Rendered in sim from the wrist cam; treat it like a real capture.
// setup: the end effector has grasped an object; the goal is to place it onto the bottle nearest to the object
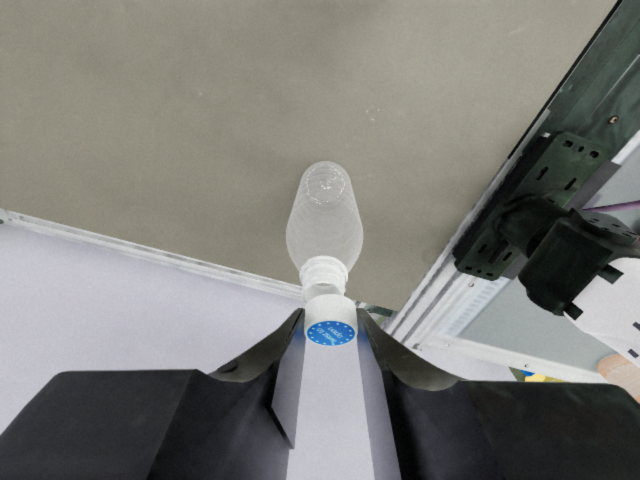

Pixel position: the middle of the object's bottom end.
(330, 309)
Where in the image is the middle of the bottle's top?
(323, 297)
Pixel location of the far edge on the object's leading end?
(330, 323)
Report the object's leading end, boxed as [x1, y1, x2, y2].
[305, 293, 356, 323]
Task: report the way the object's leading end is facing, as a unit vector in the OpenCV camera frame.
[0.02, -0.65, 0.76]
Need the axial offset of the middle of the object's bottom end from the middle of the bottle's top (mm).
4.7 mm
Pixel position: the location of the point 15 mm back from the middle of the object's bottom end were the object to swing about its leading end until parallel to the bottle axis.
(330, 330)
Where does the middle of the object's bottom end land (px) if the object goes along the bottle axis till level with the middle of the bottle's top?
(330, 303)
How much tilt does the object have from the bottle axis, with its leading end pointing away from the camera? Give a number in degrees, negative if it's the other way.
-9
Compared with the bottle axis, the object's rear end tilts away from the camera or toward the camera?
away
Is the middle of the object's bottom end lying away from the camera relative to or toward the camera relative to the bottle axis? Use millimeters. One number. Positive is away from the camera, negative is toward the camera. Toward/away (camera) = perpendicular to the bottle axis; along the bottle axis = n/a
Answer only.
5.3
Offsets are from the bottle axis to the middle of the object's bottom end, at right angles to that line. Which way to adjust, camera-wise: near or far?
Near.
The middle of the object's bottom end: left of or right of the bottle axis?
right
